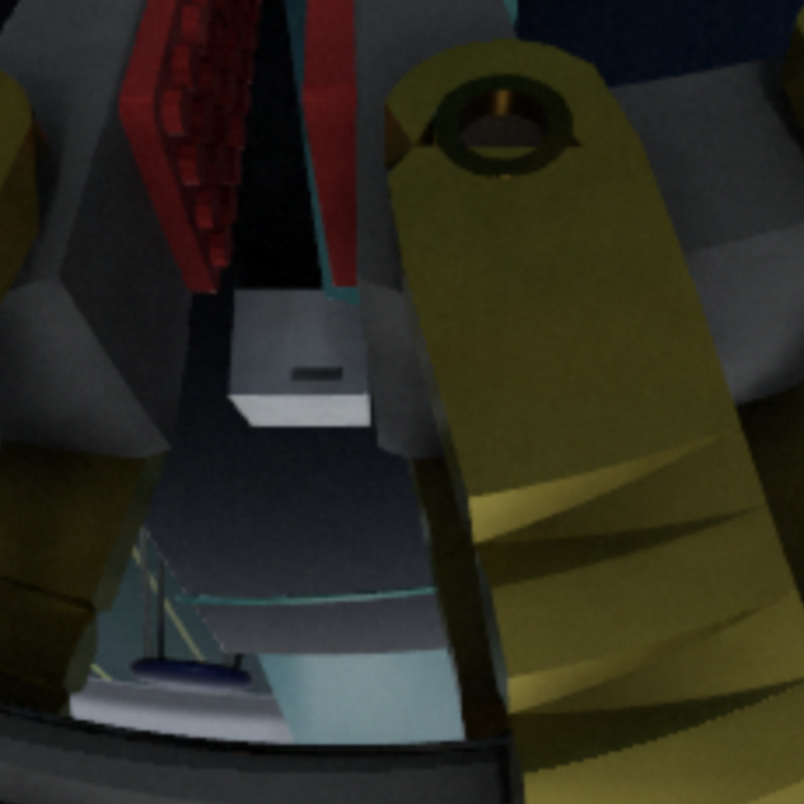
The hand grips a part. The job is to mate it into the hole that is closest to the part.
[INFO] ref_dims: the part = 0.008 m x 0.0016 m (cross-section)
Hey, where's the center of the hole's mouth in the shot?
(316, 374)
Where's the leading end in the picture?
(349, 299)
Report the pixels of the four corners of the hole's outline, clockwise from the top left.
(291, 368), (342, 367), (342, 379), (291, 380)
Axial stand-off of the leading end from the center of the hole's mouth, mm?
Unclear from nearly end-on: probably 14 to 32 mm. A look from the side would help.
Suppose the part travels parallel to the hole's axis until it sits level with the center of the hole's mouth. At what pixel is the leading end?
(352, 330)
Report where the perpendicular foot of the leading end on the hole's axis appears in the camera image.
(309, 348)
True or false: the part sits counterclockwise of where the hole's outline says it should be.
False.
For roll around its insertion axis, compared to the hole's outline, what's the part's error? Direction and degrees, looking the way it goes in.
Clockwise 18.9°
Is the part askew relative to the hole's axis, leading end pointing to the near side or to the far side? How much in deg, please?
Unclear from this view: somewhere between 56.0° to the near side and 24.0° to the far side. I'd look again from closer, or from another side.
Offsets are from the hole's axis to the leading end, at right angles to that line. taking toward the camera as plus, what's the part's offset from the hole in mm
-7.6 mm
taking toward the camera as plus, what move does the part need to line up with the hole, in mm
+7.6 mm
